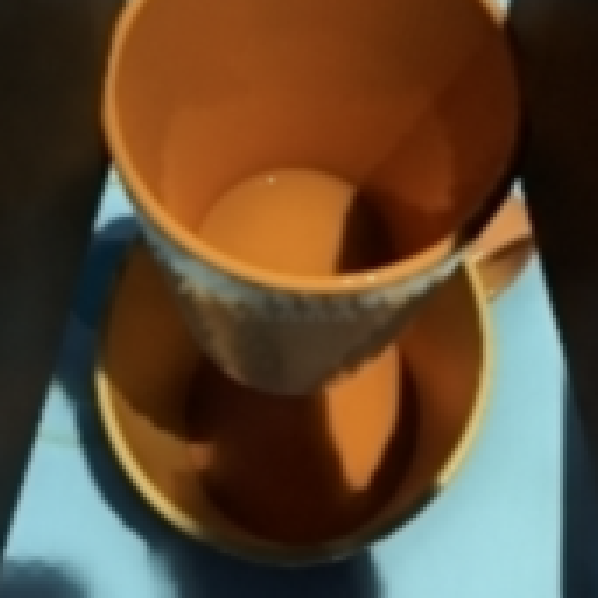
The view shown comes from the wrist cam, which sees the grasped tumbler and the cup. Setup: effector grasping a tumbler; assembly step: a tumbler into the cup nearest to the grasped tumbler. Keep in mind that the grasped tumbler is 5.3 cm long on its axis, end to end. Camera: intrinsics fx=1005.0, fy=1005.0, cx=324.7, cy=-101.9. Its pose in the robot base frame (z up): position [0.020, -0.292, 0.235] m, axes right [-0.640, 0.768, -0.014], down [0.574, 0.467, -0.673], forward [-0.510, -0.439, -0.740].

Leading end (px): (293, 276)
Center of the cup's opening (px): (293, 328)
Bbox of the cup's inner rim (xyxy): [105, 157, 480, 544]
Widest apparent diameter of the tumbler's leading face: 228 px
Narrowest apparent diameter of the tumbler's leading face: 225 px
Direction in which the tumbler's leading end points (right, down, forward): [-0.07, 0.65, 0.76]
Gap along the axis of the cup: 18.2 mm
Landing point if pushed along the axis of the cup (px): (298, 324)
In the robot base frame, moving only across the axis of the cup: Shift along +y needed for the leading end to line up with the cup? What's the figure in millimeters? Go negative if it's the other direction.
-0.2
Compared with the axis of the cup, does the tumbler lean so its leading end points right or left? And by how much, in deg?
Left, 5°
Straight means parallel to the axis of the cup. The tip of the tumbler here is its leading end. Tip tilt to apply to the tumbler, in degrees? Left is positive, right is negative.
-5°
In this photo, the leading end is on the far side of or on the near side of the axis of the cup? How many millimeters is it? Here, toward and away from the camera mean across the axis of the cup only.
Far side, 0.4 mm
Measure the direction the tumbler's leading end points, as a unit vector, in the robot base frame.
[0.03, -0.08, -1.00]
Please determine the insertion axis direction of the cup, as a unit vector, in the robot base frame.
[0.00, 0.00, -1.00]
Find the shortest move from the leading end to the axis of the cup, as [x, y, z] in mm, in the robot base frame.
[0.8, -0.2, 0.0]
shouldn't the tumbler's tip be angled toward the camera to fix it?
yes
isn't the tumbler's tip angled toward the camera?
no
